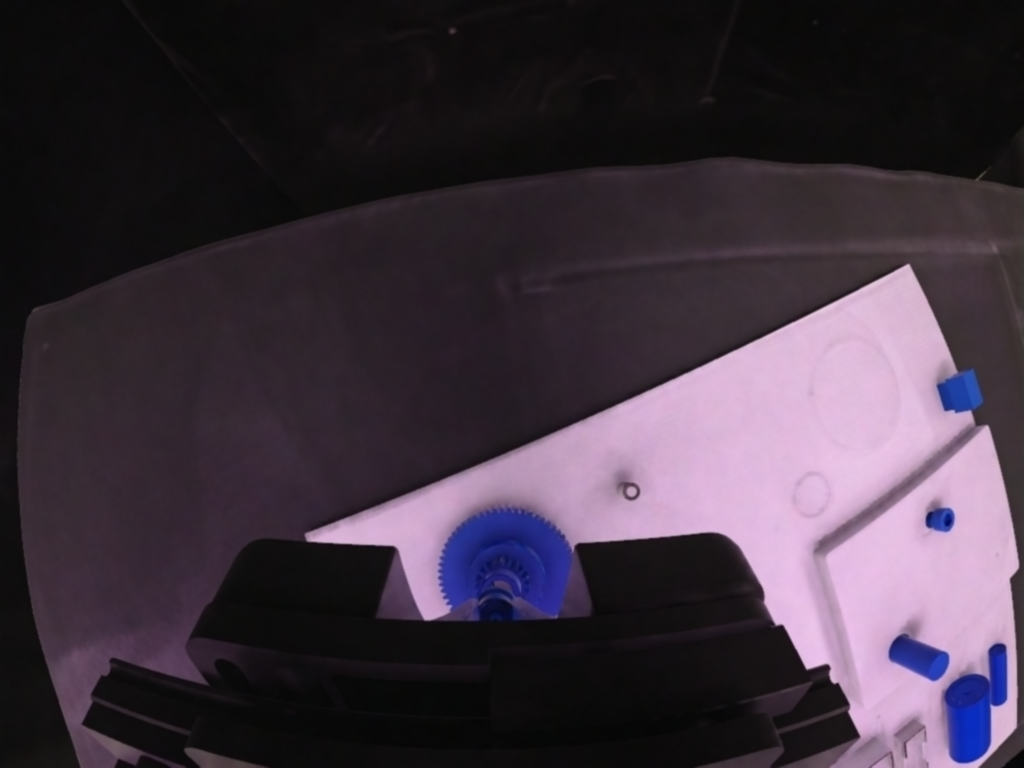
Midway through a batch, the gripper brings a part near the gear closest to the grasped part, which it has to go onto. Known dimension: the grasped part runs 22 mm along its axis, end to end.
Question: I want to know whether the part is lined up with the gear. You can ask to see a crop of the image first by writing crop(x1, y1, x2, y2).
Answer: crop(440, 540, 540, 640)
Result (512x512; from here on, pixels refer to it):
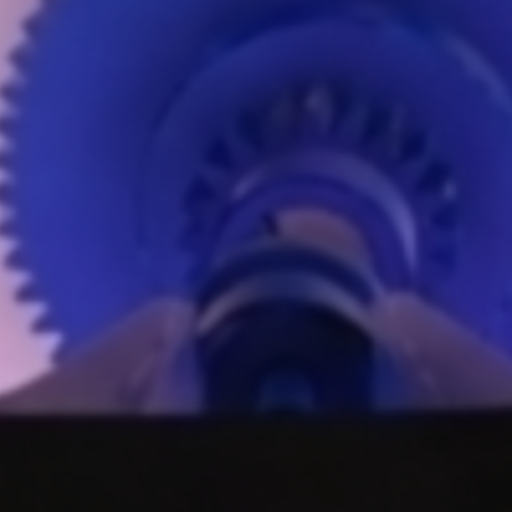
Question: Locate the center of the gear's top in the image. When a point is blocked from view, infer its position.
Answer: (306, 274)
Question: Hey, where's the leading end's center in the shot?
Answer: (287, 331)
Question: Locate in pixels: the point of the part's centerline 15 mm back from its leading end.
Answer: (286, 396)
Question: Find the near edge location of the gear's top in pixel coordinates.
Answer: (336, 180)
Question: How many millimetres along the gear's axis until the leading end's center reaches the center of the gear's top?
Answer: 12.9 mm
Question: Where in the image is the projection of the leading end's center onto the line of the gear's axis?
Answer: (291, 320)
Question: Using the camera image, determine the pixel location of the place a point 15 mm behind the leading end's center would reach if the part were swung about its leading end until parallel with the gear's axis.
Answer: (267, 394)
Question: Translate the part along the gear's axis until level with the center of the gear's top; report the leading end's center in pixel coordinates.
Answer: (302, 285)
